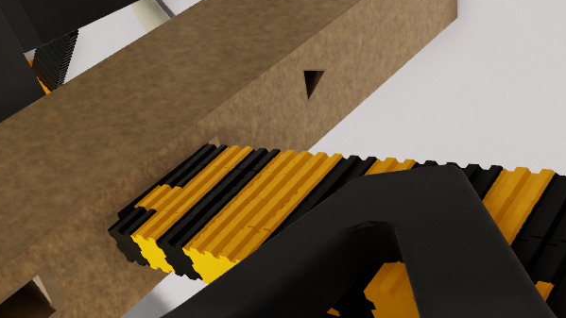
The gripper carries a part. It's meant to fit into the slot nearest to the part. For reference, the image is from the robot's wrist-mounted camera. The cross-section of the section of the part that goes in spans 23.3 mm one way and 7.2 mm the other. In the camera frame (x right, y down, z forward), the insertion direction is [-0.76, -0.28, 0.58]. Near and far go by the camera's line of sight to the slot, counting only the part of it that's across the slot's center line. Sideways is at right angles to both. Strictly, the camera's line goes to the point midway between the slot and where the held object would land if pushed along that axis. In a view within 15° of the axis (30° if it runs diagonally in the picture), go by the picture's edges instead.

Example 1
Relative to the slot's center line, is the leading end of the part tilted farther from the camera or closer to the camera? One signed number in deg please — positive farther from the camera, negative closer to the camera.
12
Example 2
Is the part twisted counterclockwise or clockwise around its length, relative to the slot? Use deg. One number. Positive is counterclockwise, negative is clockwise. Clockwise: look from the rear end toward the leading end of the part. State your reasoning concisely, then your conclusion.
Across its leading end, its midline runs from (115, 245) to (210, 160)
Matched to the slot, that would run from (115, 243) to (210, 161)
So it's rolled about 2° counterclockwise
Final answer: 2
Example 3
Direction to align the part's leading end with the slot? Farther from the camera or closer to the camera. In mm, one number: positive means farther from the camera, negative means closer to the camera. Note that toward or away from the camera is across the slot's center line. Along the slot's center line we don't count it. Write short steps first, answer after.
Leading end at (165, 200), slot at (175, 190)
Gap along the axis ≈ 6.6 mm
Pushed straight in, it lands at (140, 187)
Its miss has a component of 32.5 px closer to the camera
Scale that way ≈ 3.78 px/mm
Offset = 32.5 / 3.78 = 8.6 mm
Final answer: 8.6
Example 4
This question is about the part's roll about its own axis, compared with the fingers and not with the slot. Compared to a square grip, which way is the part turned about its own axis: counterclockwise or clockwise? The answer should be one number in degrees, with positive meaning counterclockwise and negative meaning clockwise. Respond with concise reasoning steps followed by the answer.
Across its leading end, its midline runs from (115, 245) to (210, 160)
Square in the fingers, that would run from (114, 243) to (210, 162)
So it's rolled about 2° counterclockwise
Final answer: 2
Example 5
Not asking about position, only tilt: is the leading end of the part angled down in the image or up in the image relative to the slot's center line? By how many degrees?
Down, 11 degrees
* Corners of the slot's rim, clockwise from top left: (116, 213), (217, 135), (226, 170), (130, 249)
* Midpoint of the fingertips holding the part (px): (418, 206)
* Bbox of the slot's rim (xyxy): [116, 135, 226, 249]
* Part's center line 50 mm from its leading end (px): (414, 243)
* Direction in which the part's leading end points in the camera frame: [-0.72, -0.02, 0.69]
